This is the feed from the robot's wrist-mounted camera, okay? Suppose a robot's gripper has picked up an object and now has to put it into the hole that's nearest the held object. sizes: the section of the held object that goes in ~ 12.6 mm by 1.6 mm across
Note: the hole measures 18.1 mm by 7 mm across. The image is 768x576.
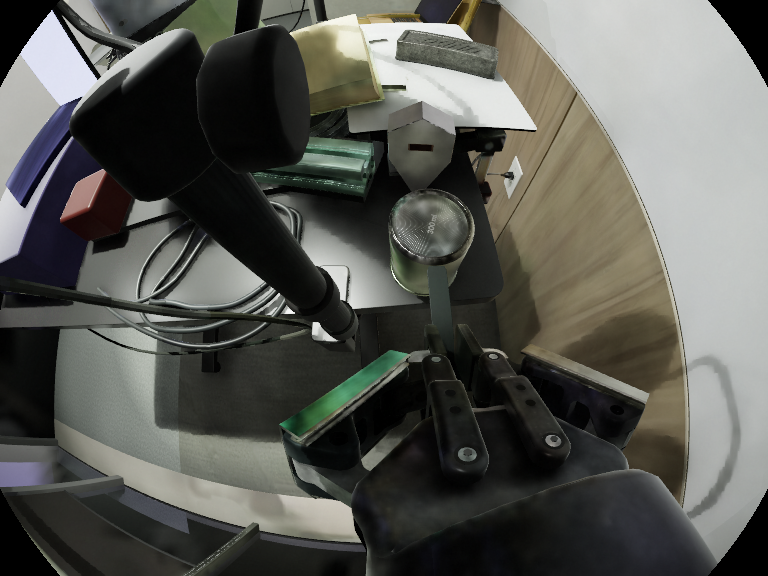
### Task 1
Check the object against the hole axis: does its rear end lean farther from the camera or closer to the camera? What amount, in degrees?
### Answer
2 degrees farther

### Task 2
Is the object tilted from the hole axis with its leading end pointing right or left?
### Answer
left

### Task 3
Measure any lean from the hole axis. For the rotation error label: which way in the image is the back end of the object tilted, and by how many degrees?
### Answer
Right, 5°

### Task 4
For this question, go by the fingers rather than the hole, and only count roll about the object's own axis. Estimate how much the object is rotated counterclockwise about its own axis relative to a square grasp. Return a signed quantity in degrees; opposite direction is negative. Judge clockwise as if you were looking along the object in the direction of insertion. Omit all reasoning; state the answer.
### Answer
-1
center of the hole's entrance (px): x=420, y=147
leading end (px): x=436, y=266
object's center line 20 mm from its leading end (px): x=439, y=296
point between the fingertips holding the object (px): x=444, y=339
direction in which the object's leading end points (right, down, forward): [-0.03, -0.95, 0.31]
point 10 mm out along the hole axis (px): x=420, y=155
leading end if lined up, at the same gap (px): x=421, y=265
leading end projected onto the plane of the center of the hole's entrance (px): x=432, y=147
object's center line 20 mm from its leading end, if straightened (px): x=436, y=296
